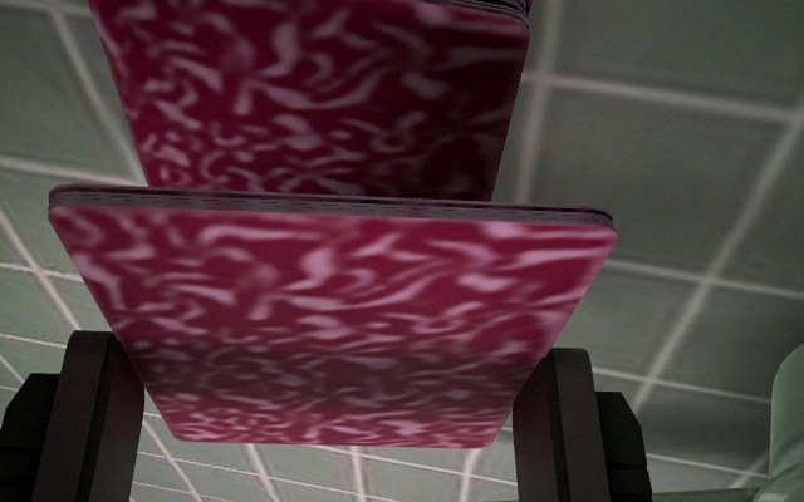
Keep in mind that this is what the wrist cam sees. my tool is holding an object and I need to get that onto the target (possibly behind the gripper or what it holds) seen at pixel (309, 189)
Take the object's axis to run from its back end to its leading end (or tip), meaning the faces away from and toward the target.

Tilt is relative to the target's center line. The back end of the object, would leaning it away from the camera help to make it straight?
No
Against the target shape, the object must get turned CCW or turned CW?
CCW
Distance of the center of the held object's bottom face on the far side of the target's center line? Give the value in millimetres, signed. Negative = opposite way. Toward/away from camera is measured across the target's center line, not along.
-3.7
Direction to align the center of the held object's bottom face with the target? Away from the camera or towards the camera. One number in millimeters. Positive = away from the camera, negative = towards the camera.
+3.7
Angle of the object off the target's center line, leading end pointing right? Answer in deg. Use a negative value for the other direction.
-11
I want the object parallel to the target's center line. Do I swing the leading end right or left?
Right
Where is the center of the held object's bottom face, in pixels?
(332, 349)
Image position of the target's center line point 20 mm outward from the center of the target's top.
(276, 297)
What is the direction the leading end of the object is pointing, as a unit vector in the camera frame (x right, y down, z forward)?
[0.01, -0.89, 0.45]
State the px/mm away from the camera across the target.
3.4
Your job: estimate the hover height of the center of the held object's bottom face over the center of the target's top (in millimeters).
27.4
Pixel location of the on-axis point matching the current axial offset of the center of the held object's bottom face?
(263, 342)
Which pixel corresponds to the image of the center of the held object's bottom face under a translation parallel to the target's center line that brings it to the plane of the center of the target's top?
(372, 193)
